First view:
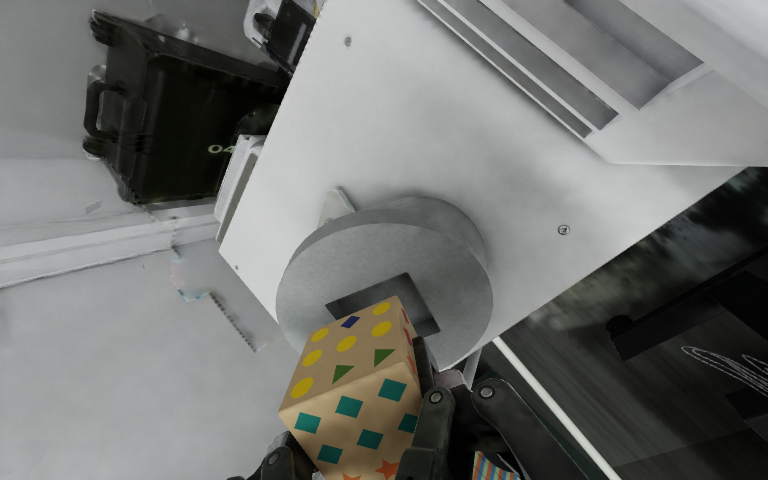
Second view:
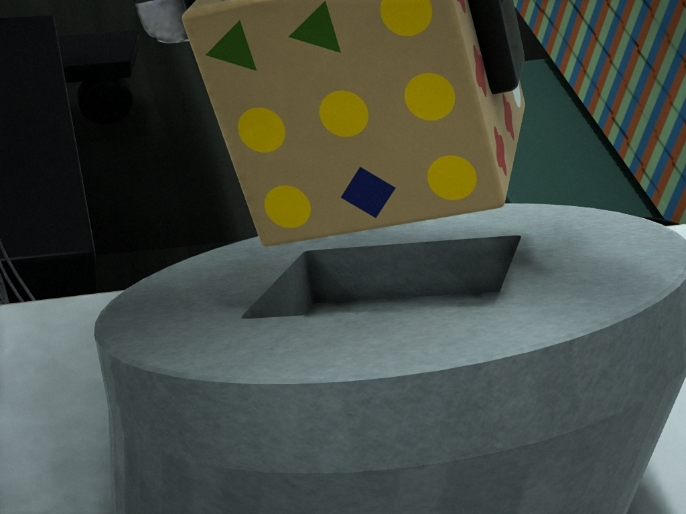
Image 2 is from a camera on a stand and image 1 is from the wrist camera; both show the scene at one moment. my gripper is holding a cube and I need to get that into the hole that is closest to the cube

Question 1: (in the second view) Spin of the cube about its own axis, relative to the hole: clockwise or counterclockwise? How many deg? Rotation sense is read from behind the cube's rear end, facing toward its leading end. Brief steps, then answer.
Across its leading end, its midline runs from (290,194) to (517,154)
Matched to the hole, that would run from (290,195) to (517,153)
So it's rolled about 1° clockwise
=> 1° clockwise
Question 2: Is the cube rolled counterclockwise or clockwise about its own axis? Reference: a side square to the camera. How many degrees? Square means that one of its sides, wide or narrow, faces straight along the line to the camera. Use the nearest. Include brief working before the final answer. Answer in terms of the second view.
Across its leading end, its midline runs from (290,194) to (517,154)
Square to the camera, that would run from (287,208) to (515,141)
So it's rolled about 16° clockwise
=> 16° clockwise
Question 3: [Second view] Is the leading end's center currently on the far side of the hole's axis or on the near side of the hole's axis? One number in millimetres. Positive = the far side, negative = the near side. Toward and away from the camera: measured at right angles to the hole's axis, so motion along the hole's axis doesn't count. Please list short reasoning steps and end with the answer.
The second view: leading end at (400,175), hole at (389,274)
The first view: leading end at (373,350), hole at (385,318)
Let g be the gap along the axis, d the offset away from the second view's camera, and s the offset to the right in the second view
s ≈ 5.9 mm
In the second view it looks 23.6 mm out along the axis: 0.96 g + 0.26 d = 23.6
In the first view it looks -7.7 mm across the axis (right is positive): 0.61 d - 0.79 s = -7.7
Solving: g = 25.9 mm, d = -5.0 mm
=> -5.0
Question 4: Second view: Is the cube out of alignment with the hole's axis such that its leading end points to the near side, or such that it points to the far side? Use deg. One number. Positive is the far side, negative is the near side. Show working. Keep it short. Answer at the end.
If it were straight, the cube would be seen about 79° from end-on
It's seen about 67° from end-on
Its rear end leans 79 - 67 = 12° to the near side, so its leading end points to the far side
=> +12
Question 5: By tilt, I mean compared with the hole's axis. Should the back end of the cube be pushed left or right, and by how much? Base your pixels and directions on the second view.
Right, 9°
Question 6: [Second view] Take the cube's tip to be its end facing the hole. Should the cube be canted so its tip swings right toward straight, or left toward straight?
Left
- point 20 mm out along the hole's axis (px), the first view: (385,342)
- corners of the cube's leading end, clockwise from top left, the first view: (309,331), (396,293), (434,368), (353,400)
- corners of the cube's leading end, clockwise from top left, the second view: (315,147), (526,106), (505,209), (261,250)
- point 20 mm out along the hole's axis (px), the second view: (379,197)
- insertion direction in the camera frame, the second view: [0.13, 0.96, 0.25]
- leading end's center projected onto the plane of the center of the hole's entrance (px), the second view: (413,276)
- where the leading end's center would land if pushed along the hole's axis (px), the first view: (373,318)
